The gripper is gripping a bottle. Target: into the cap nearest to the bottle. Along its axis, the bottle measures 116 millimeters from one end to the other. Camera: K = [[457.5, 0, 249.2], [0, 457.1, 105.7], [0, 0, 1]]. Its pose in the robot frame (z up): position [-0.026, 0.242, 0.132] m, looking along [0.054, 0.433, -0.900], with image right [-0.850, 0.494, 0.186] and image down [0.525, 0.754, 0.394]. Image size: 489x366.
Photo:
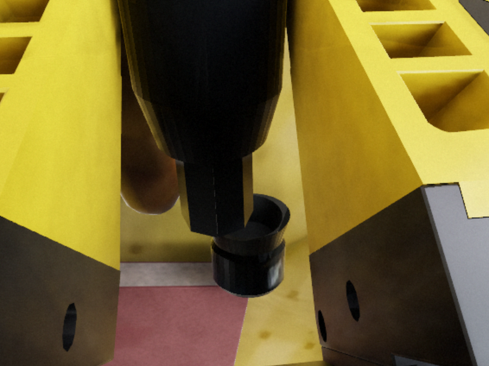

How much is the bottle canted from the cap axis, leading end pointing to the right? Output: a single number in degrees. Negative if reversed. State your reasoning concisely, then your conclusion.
Leading end at (217, 212)
50 mm back along its center line: (208, 29)
If it were straight, that would be at (211, 26)
The difference has a component of 3.3 px to the left
At about 4.61 px/mm, that's 3.3 / 4.61 = 0.7 mm
Its back end leans asin(0.7 / 50) = 1° that way, so its leading end points to the right
Final answer: 1

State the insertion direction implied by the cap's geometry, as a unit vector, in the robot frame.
[0.50, 0.86, -0.01]

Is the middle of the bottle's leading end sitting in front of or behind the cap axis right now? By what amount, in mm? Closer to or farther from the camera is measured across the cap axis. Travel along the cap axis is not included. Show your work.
Leading end at (217, 212), cap at (248, 215)
Gap along the axis ≈ 14.9 mm
Pushed straight in, it lands at (219, 256)
Its miss has a component of 39.6 px toward the viewer
Scale that way ≈ 2.25 px/mm
Offset = 39.6 / 2.25 = 17.6 mm
Final answer: 17.6 mm in front

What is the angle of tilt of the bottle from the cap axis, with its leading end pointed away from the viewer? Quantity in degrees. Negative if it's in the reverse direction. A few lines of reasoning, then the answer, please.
Leading end at (217, 212)
50 mm back along its center line: (208, 29)
If it were straight, that would be at (211, 26)
The difference has a component of 2.9 px toward the viewer
At about 1.18 px/mm, that's 2.9 / 1.18 = 2.5 mm
Its back end leans asin(2.5 / 50) = 3° that way, so its leading end points away from the viewer
Final answer: 3

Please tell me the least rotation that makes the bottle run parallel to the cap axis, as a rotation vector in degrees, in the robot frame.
[2, -1, -1]

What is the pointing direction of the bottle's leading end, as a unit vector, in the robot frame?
[0.48, 0.87, -0.06]
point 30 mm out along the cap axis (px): (248, 130)
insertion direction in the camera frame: [0.00, 0.91, 0.41]
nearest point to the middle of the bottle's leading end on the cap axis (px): (248, 175)
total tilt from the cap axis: 3°
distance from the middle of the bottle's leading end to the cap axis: 19.7 mm
